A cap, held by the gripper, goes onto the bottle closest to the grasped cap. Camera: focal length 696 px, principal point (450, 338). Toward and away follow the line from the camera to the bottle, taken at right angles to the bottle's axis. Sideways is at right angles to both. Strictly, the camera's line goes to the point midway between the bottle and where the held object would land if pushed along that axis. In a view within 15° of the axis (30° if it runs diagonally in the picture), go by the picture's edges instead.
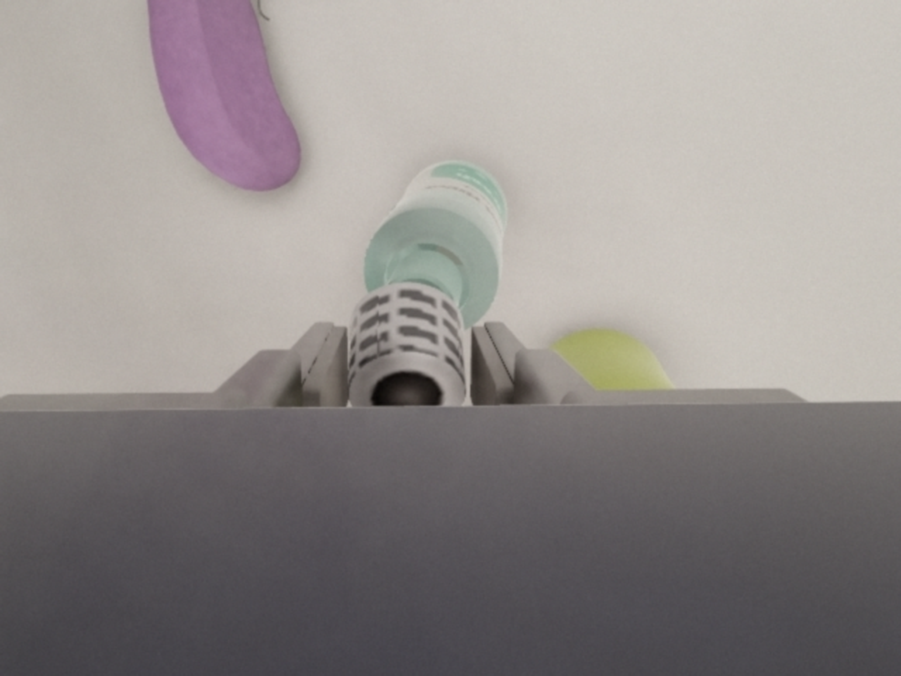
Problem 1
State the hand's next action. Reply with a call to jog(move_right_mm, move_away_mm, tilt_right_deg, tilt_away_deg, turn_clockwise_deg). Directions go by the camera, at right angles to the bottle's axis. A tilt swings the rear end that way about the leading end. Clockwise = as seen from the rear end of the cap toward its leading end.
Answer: jog(0.7, -0.6, -14, -13, 0)
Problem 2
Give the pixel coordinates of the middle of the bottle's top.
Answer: (417, 310)
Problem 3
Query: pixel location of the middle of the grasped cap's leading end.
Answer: (406, 328)
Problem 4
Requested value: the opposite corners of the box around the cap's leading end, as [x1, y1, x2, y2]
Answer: [349, 282, 463, 370]
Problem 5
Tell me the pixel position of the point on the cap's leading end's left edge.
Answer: (350, 315)
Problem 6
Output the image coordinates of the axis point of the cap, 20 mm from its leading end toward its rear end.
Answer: (407, 386)
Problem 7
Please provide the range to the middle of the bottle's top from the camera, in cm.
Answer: 17.8 cm
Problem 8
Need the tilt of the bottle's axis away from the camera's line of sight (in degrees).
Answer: 22°
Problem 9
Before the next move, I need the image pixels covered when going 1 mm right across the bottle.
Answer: 3.9
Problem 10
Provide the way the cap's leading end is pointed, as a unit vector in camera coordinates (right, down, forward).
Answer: [-0.05, -0.64, 0.77]
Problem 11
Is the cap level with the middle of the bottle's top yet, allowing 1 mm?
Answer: no
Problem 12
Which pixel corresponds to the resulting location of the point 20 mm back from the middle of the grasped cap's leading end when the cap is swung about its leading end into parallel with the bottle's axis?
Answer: (392, 363)
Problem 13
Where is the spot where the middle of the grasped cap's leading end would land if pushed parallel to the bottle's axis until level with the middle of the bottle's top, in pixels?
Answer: (413, 311)
